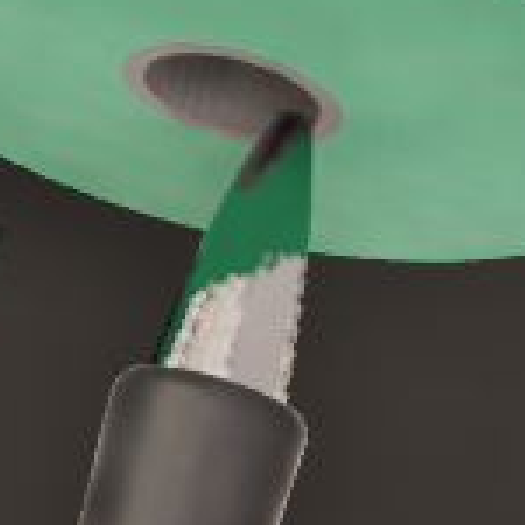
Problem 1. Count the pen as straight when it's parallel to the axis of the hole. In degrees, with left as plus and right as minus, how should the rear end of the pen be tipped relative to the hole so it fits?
-2°
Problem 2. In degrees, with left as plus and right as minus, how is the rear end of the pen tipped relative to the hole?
+2°
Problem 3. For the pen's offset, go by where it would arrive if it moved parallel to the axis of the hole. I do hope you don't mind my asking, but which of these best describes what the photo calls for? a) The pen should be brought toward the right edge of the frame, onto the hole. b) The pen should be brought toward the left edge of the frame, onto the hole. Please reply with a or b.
b
